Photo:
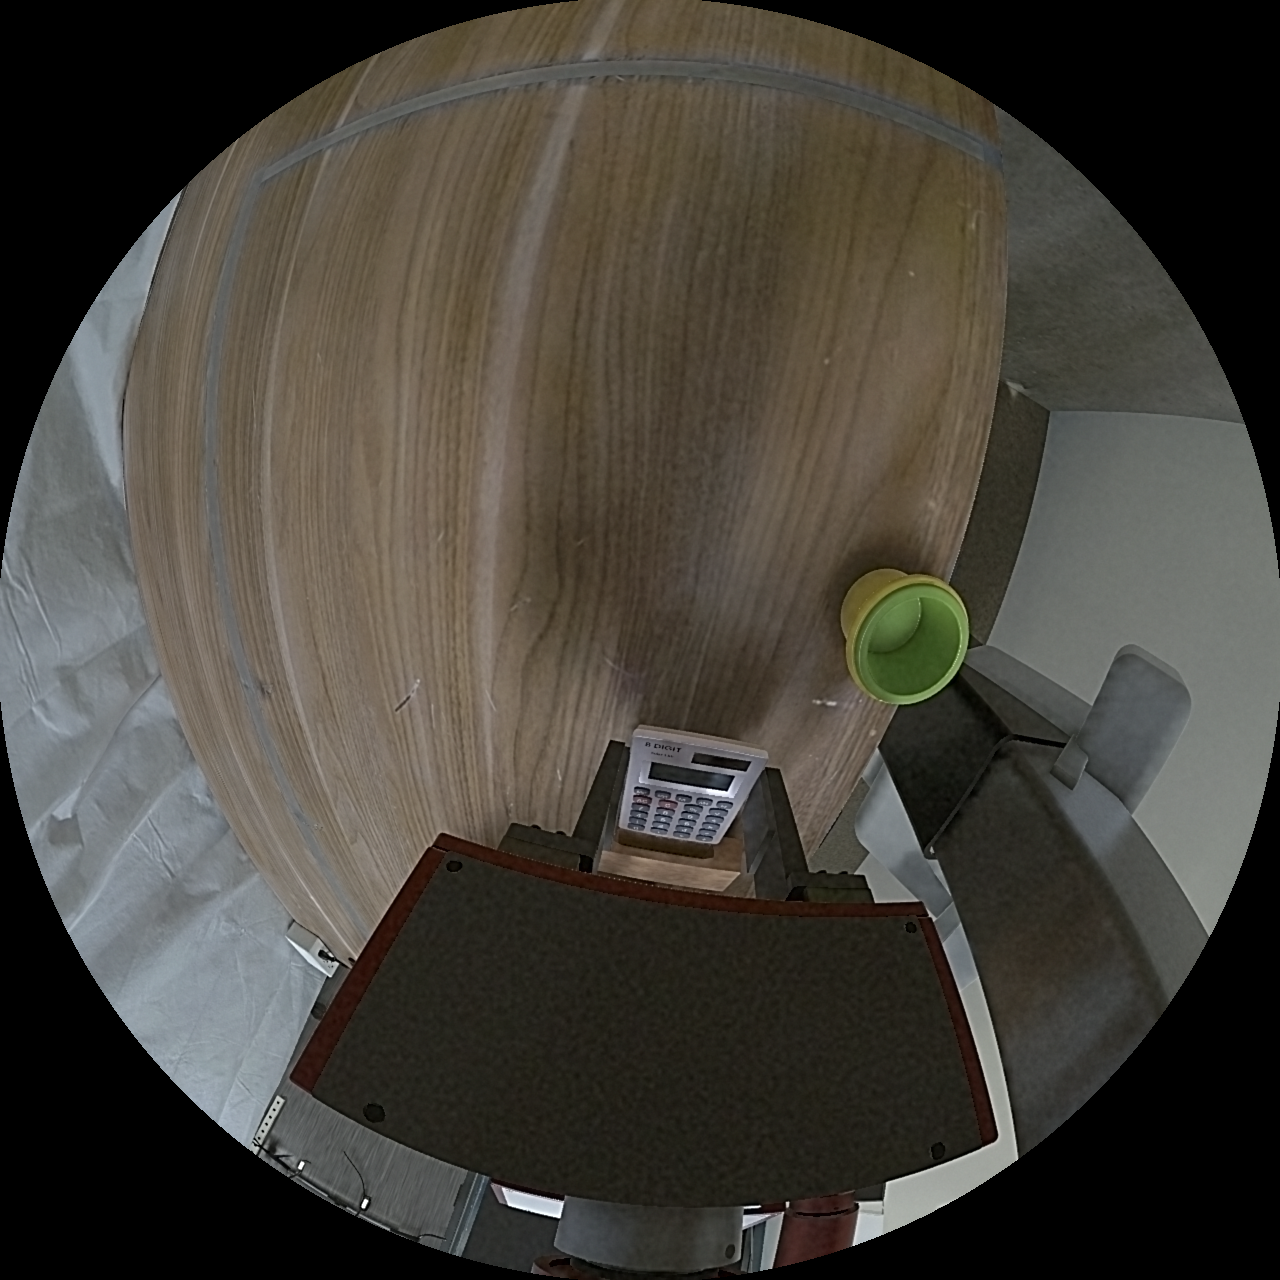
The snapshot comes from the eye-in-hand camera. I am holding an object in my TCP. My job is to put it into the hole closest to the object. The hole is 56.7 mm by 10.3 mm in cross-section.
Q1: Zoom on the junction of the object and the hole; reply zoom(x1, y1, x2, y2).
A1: zoom(530, 720, 740, 930)
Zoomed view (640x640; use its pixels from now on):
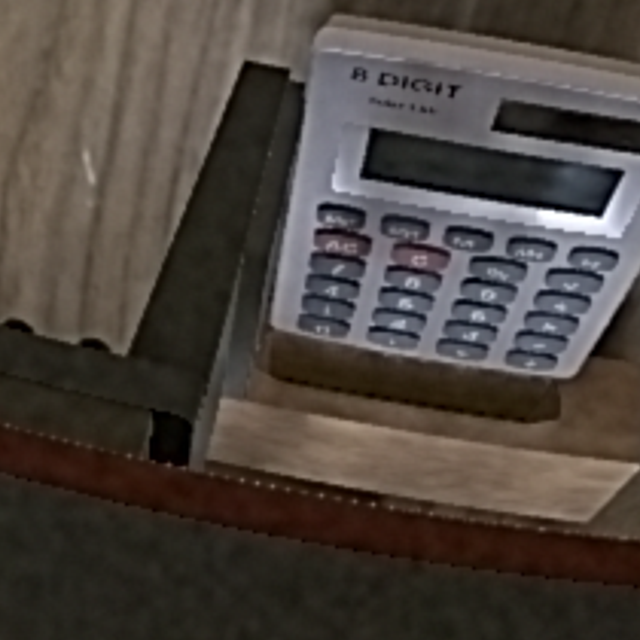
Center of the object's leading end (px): [422, 344]
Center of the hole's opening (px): [409, 379]
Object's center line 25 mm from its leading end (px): [446, 282]
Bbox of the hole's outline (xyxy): [254, 329, 560, 422]
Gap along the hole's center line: 8 mm
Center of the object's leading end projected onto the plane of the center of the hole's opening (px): [417, 359]

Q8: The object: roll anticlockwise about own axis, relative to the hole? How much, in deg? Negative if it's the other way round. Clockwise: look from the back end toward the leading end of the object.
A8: 1

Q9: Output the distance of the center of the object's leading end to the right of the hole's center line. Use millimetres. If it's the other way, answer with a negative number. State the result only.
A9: 0

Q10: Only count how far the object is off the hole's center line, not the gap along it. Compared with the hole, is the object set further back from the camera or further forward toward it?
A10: Further back

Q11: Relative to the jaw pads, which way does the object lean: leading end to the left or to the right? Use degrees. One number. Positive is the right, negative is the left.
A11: 0

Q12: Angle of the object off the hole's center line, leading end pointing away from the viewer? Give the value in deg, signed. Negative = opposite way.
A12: -4
